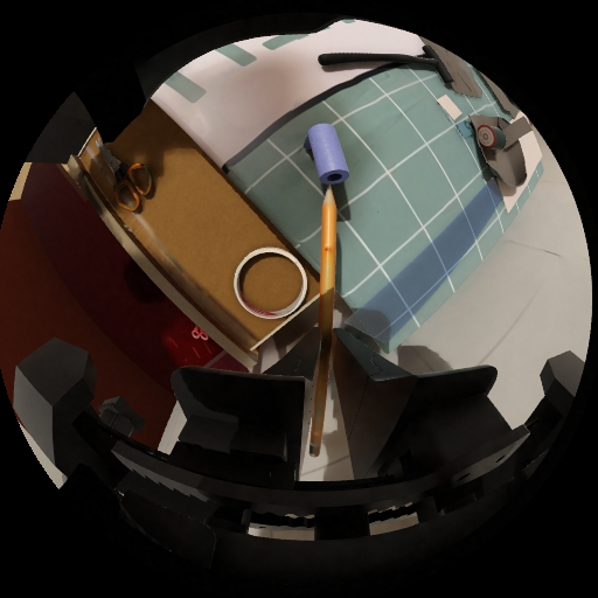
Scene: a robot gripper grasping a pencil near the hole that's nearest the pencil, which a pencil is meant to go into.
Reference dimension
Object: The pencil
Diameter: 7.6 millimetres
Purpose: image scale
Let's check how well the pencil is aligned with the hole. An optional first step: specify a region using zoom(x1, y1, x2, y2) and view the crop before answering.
zoom(280, 140, 400, 260)
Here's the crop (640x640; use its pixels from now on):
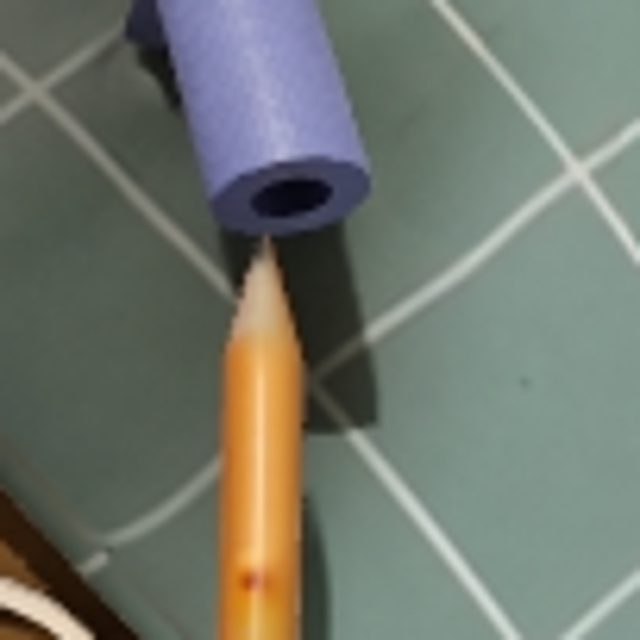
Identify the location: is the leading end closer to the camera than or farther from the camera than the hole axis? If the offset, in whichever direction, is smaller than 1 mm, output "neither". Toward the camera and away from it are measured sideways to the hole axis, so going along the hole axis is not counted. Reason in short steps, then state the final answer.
Leading end at (263, 231), hole at (291, 198)
Gap along the axis ≈ 5.3 mm
Pushed straight in, it lands at (252, 189)
Its miss has a component of 16.5 px closer to the camera
Scale that way ≈ 4.36 px/mm
Offset = 16.5 / 4.36 = 3.8 mm
=> Closer
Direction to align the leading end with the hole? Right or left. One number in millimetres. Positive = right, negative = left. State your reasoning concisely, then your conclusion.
Leading end at (263, 231), hole at (291, 198)
Gap along the axis ≈ 5.3 mm
Pushed straight in, it lands at (252, 189)
Its miss has a component of 35.4 px left
Scale that way ≈ 9.61 px/mm
Offset = 35.4 / 9.61 = 3.7 mm
=> 3.7
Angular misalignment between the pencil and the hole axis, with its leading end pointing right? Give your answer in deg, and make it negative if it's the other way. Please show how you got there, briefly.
Leading end at (263, 231)
30 mm back along its center line: (261, 510)
If it were straight, that would be at (325, 506)
The difference has a component of 64.0 px left
At about 10.46 px/mm, that's 64.0 / 10.46 = 6.1 mm
Its back end leans asin(6.1 / 30) = 12° that way, so its leading end points right
=> 12
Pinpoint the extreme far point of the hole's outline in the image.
(295, 215)
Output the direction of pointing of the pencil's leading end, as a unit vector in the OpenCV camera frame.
[0.04, -1.00, -0.09]
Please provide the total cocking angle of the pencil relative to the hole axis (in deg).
12
